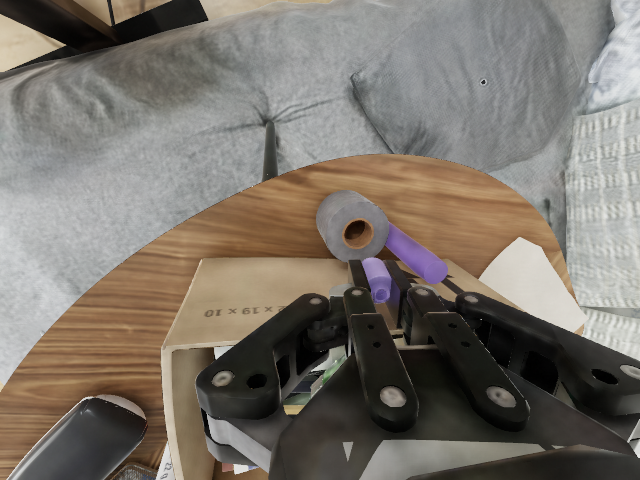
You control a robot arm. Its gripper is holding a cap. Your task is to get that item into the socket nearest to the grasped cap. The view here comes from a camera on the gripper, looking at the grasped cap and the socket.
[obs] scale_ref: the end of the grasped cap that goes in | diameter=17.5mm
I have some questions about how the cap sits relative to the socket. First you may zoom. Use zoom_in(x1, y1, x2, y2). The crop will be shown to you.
zoom_in(280, 190, 410, 320)
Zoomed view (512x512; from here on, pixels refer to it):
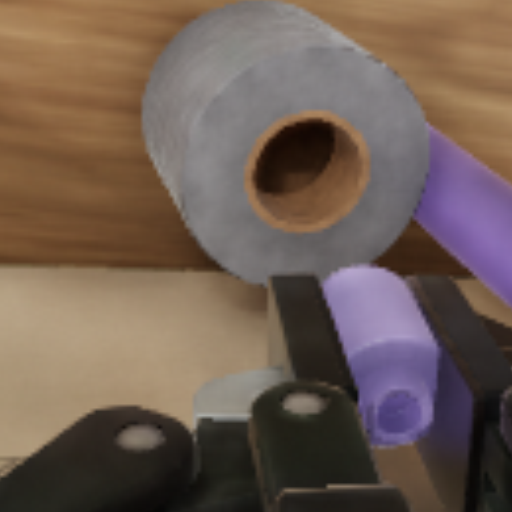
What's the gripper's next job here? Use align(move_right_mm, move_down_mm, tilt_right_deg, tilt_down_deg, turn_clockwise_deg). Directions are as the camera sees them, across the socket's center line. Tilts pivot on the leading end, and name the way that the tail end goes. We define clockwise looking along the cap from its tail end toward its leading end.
align(6.1, -4.8, 9, -5, 0)
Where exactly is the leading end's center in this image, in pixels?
(360, 309)
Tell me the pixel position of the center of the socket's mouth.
(307, 172)
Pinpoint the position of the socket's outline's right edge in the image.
(361, 169)
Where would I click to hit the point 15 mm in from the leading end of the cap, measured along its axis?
(379, 368)
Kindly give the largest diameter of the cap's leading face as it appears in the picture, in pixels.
107 px
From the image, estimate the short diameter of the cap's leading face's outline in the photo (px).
89 px
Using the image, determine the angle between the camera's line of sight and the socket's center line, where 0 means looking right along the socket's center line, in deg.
27.1 degrees
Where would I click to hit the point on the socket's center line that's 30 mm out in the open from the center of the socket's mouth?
(364, 236)
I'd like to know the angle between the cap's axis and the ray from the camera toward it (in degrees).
33.8 degrees
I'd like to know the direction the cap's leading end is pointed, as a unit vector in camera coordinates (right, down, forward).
[-0.02, -0.44, 0.90]
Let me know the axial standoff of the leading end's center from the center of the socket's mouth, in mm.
45.6 mm
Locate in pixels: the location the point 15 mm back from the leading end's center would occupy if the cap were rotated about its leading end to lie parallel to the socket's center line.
(397, 359)
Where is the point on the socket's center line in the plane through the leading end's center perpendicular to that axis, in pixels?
(401, 277)
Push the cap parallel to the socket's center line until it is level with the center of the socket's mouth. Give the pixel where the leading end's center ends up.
(275, 199)
